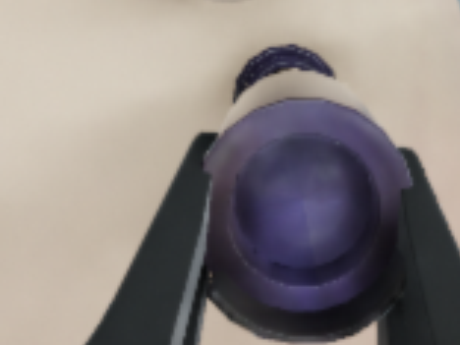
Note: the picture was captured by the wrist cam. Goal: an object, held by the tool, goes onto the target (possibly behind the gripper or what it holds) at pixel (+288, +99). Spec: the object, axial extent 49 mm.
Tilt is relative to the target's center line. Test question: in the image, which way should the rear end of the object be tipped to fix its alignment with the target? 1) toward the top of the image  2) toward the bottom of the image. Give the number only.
1
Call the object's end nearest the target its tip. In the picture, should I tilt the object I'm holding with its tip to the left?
Yes
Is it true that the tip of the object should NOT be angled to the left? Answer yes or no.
no
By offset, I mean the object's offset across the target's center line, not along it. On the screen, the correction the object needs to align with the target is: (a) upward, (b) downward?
(a) upward
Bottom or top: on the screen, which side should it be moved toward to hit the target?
top
